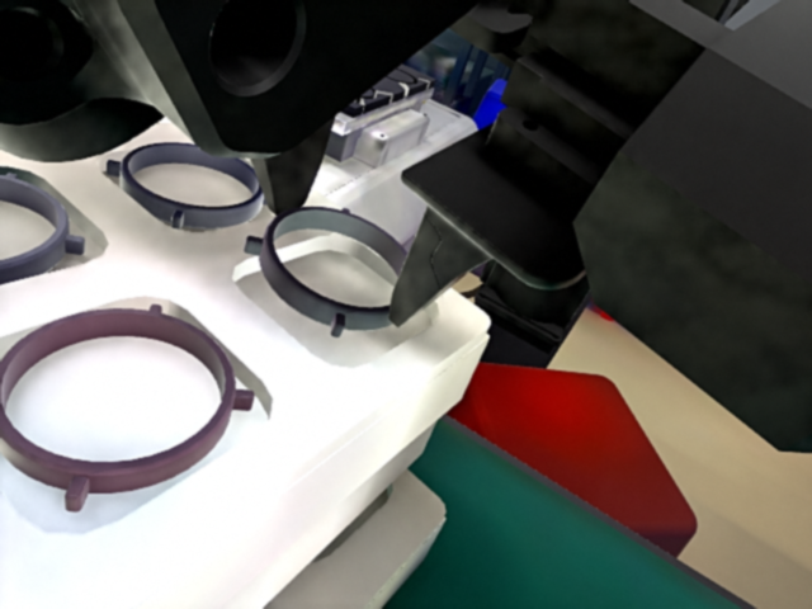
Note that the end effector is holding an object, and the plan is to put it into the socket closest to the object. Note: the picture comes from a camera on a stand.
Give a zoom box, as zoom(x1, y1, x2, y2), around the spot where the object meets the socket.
zoom(100, 140, 490, 530)
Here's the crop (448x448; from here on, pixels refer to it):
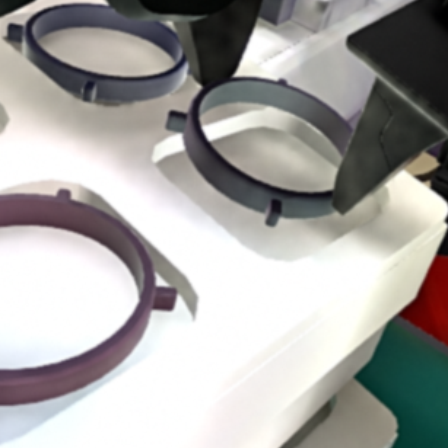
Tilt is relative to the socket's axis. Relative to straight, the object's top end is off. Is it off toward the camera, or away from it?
toward
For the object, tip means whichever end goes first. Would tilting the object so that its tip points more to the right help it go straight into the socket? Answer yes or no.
yes
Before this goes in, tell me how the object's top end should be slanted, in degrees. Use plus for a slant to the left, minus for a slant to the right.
+5°
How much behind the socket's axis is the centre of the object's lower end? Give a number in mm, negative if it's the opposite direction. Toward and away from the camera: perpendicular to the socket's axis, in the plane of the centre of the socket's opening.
0.8
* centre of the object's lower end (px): (272, 154)
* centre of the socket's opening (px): (276, 175)
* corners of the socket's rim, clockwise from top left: (131, 149), (278, 102), (407, 198), (276, 277)
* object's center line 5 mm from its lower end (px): (279, 139)
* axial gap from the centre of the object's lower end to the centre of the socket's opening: 5.4 mm
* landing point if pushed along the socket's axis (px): (268, 170)
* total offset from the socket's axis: 2.7 mm
